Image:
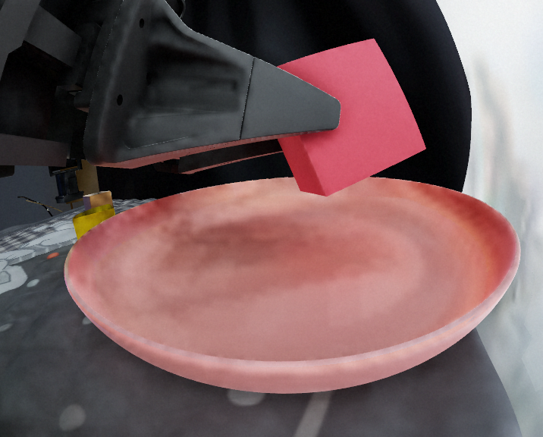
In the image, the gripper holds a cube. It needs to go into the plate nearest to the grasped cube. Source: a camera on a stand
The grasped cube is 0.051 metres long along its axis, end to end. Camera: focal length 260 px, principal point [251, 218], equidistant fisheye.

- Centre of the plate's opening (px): [289, 201]
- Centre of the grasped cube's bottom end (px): [357, 172]
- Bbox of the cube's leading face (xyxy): [300, 149, 427, 197]
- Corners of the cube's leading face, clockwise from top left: [300, 191], [374, 157], [427, 149], [326, 197]
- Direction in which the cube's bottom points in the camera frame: [0.42, 0.90, 0.13]
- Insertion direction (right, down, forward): [0.10, 0.96, 0.26]
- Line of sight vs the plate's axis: 78°
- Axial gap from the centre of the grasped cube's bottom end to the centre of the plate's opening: 12.7 mm
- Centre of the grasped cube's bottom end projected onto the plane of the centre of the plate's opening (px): [357, 199]
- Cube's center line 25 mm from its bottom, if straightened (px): [353, 118]
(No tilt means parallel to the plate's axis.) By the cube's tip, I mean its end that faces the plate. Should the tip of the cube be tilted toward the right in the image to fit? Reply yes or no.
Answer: no
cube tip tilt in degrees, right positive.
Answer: 21
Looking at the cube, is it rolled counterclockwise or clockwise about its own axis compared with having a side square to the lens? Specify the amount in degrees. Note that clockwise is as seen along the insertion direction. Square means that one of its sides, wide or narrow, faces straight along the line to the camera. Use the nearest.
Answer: Counterclockwise, 22°
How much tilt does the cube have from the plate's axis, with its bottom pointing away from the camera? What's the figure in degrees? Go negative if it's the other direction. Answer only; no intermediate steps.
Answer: -1
